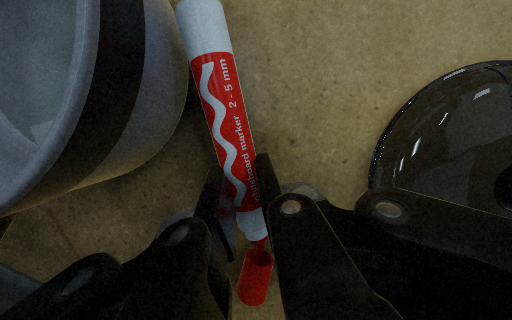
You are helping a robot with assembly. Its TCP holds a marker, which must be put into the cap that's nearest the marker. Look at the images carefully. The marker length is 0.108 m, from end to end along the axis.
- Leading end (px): (261, 248)
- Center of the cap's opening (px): (259, 257)
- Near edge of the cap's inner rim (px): (257, 265)
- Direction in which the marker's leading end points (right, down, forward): [0.22, 0.95, 0.23]
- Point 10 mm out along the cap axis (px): (263, 241)
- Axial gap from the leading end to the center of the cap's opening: 10.2 mm
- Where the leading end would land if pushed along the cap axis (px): (257, 265)
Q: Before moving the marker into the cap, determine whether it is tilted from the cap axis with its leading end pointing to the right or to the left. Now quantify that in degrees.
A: 24.0° right
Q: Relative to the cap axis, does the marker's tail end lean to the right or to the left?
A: Left
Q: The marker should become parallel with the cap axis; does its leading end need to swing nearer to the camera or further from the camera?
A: Nearer
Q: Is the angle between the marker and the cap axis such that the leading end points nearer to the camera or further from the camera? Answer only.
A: Further
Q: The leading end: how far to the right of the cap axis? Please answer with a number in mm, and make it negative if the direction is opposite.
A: -0.4
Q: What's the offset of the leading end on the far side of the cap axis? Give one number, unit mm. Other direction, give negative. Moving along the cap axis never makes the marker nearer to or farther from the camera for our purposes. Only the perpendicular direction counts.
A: -7.1
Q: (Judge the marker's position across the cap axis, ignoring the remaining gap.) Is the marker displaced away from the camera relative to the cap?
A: No
